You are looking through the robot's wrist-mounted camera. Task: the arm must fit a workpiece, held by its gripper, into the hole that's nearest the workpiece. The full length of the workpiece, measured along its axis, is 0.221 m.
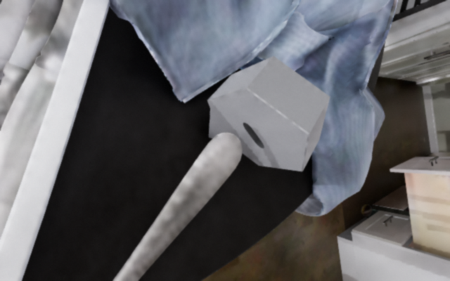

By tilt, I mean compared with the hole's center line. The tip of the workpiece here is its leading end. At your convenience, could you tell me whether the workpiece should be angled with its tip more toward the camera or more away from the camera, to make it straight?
Away
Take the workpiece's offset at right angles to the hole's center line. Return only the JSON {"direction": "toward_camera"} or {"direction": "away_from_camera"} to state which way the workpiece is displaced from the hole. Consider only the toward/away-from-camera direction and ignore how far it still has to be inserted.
{"direction": "toward_camera"}
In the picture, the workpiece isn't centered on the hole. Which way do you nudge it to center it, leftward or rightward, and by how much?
Rightward, 7 mm
